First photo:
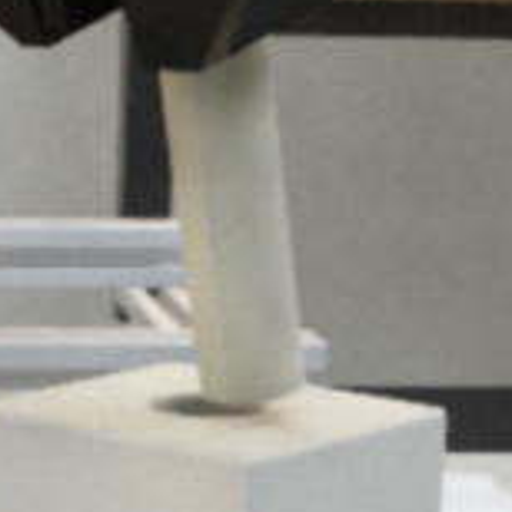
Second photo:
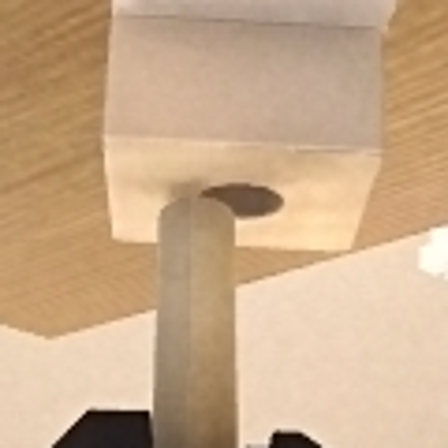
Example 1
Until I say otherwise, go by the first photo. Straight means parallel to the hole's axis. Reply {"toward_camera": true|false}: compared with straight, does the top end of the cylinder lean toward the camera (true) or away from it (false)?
{"toward_camera": true}

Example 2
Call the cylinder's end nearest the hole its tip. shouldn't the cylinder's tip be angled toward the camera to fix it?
yes

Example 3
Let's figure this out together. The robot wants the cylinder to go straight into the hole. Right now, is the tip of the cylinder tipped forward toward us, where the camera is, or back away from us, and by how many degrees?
Back away from us, 9.0 degrees.

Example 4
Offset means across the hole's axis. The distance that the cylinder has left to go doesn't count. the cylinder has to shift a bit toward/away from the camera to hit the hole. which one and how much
away, 3.2 mm

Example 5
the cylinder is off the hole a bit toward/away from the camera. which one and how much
toward, 3.2 mm

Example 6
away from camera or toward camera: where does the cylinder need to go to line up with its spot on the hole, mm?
away from camera, 3.2 mm

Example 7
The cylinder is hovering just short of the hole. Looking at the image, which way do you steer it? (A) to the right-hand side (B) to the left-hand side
B

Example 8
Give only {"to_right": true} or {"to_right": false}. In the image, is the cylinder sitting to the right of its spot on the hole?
{"to_right": true}

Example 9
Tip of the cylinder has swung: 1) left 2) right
2
